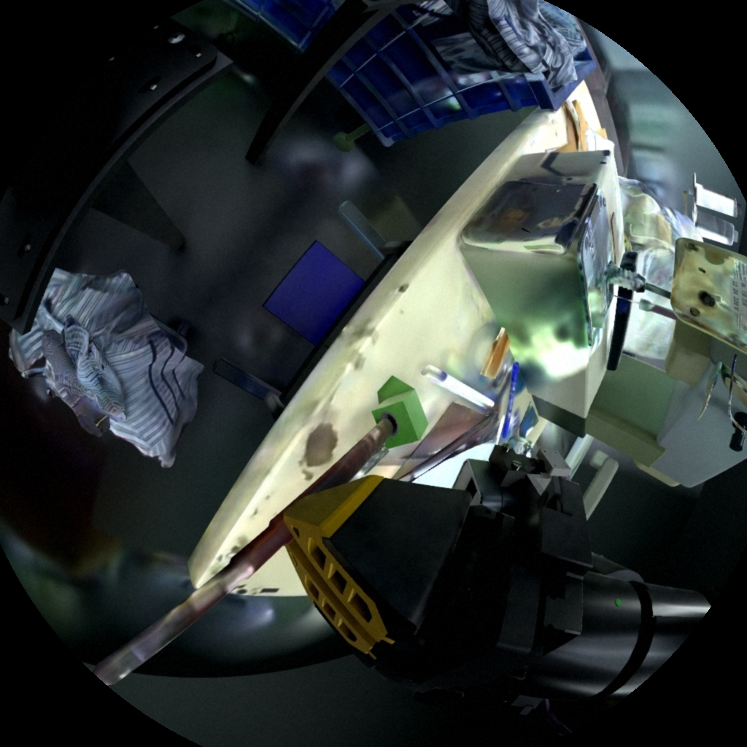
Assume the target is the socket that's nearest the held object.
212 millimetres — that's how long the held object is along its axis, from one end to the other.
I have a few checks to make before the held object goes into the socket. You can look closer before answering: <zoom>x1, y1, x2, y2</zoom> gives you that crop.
<zoom>330, 390, 430, 490</zoom>
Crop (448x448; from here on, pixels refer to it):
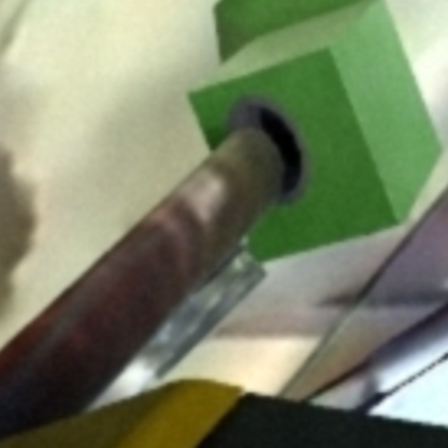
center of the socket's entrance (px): [267, 150]
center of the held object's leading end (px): [264, 155]
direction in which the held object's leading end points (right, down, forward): [0.43, -0.24, 0.87]
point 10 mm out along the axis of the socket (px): [247, 172]
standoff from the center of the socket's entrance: 2.2 mm
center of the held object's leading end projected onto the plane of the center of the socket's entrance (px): [268, 150]
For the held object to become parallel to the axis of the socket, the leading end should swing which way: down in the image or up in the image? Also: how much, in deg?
down, 4°
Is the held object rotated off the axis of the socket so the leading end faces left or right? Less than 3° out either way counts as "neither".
right
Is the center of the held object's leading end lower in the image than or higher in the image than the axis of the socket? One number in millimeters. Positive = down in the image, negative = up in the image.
0.0
